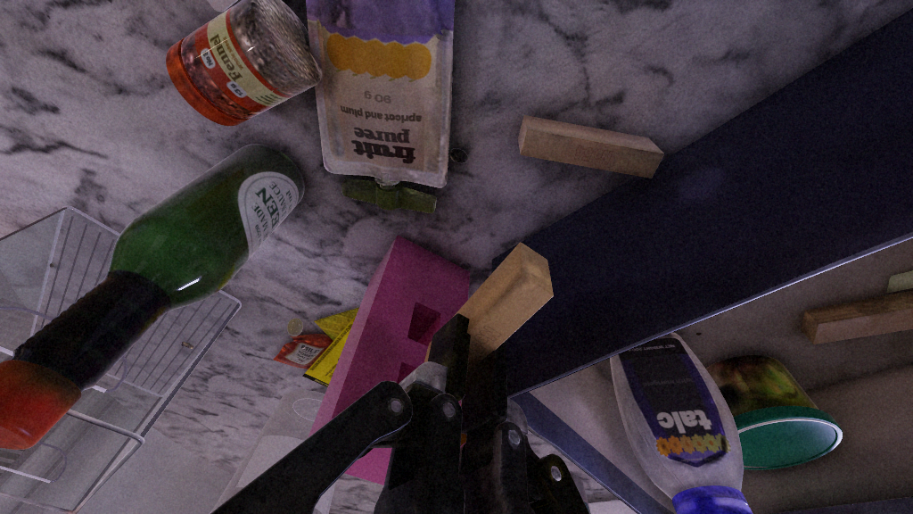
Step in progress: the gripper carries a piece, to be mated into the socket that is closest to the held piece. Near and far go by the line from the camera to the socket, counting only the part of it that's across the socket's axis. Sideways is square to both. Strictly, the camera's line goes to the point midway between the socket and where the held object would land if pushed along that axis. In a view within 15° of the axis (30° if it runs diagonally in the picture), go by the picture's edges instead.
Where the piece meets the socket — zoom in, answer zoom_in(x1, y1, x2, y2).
zoom_in(370, 170, 640, 440)
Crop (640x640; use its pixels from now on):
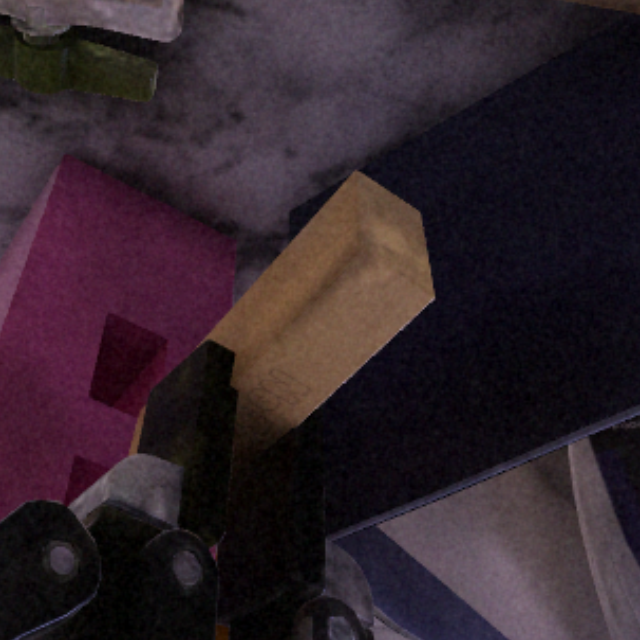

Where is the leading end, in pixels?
(157, 470)

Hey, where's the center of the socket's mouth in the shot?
(100, 527)

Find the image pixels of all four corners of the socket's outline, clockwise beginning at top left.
(74, 454), (147, 484), (129, 607), (46, 577)

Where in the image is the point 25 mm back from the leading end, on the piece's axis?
(224, 402)

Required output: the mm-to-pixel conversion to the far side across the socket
3.9

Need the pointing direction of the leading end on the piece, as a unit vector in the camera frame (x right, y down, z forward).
[-0.54, 0.68, 0.50]

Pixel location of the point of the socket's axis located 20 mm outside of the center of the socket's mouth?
(143, 483)

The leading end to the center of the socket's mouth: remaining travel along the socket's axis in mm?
21.9 mm

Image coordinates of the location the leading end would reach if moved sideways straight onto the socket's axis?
(148, 479)

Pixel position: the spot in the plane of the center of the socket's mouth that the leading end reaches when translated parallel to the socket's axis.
(110, 518)

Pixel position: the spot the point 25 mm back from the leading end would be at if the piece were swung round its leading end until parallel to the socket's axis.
(220, 407)

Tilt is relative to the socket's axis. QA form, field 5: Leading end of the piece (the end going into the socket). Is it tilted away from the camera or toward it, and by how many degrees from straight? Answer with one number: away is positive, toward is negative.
-4°

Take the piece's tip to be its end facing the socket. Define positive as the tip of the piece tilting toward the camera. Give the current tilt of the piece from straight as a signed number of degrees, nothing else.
4

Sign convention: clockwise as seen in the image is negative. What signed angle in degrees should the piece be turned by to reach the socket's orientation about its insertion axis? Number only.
6

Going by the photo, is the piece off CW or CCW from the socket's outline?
It's off 6° CW.

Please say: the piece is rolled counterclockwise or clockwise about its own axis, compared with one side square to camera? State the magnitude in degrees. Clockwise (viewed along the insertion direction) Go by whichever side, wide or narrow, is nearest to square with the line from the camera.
25 degrees counterclockwise

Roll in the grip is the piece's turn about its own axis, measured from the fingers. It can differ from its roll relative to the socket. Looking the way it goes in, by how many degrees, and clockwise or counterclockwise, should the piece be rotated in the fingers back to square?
It should be rotated 6° counterclockwise back to square.

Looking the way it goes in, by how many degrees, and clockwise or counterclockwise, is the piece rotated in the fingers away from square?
It's rotated 6° clockwise away from square.

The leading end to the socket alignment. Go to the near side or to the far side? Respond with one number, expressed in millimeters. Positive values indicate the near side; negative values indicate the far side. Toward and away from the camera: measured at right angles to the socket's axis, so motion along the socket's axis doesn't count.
3.4
